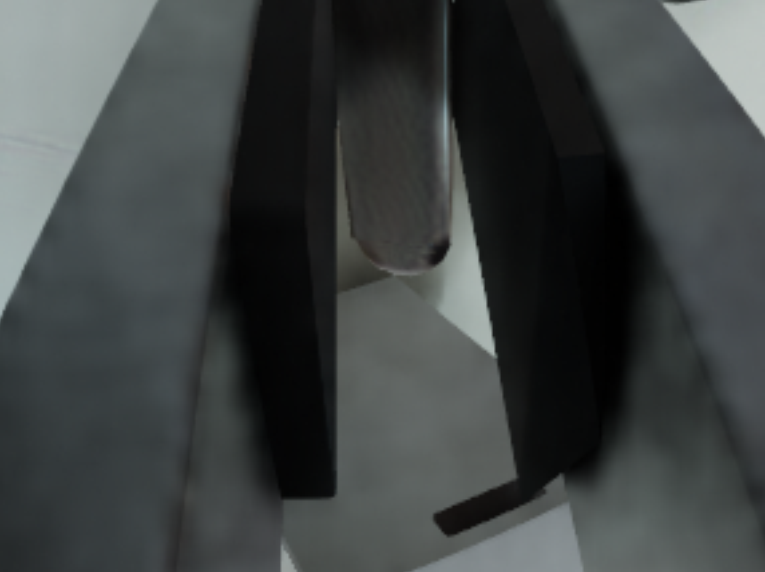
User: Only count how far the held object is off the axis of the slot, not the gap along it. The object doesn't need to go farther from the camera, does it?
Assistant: No, it doesn't.

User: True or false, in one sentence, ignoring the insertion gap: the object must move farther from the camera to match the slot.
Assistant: False, it must not move farther from the camera.

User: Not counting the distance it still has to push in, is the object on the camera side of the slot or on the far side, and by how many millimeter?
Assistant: On the far side, 3 mm.

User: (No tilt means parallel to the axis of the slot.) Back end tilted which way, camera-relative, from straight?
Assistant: Toward the camera.

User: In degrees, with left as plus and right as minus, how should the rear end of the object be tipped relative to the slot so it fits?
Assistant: +4°

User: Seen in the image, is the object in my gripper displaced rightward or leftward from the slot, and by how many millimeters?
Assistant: Leftward, 5 mm

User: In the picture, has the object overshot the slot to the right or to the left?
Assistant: It has overshot to the left.

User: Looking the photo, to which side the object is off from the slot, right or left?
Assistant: Left

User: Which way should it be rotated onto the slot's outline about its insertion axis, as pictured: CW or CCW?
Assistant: CCW
